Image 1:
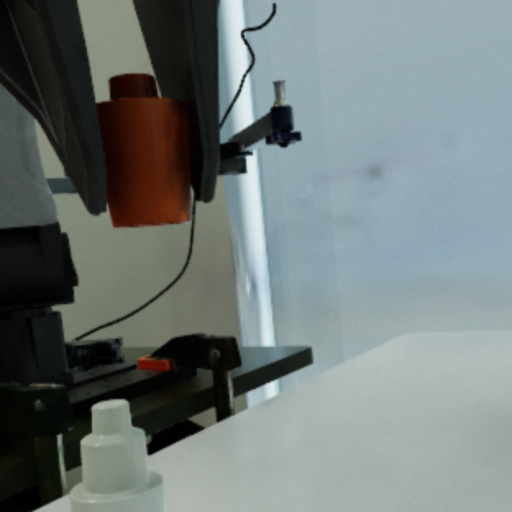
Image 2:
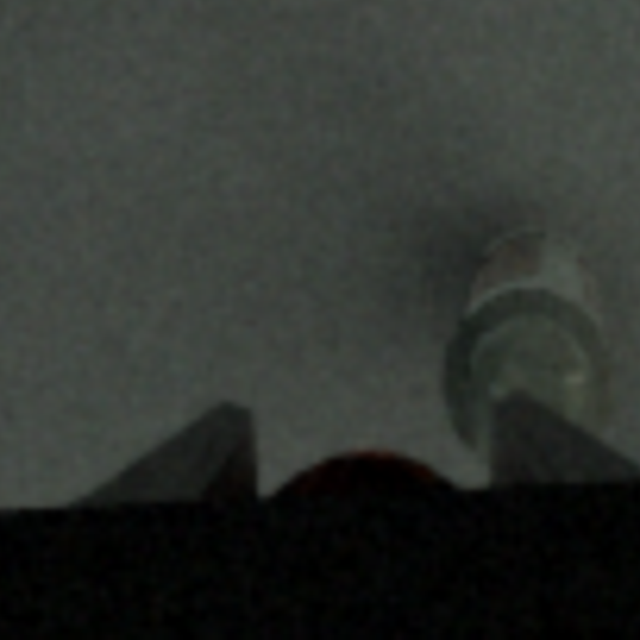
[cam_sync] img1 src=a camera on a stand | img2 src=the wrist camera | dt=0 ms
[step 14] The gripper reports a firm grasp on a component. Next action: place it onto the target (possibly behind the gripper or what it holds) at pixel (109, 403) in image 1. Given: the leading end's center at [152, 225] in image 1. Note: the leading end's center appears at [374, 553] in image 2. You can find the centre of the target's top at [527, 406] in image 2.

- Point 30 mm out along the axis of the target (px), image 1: [89, 238]
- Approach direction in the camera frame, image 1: [0.09, 0.99, 0.12]
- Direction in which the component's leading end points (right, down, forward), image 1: [0.08, 0.99, 0.12]
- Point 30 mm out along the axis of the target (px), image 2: [537, 462]
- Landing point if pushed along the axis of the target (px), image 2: [391, 478]
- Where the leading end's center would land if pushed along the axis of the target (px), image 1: [171, 387]
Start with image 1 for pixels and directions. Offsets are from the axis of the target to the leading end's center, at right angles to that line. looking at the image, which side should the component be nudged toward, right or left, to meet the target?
left
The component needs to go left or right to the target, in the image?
Left
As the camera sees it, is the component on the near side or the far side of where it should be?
the far side
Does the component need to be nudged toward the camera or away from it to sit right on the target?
Toward it
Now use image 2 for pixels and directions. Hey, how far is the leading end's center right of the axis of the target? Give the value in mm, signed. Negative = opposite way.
-12.4
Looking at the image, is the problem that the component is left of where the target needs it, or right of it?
It's left of it.
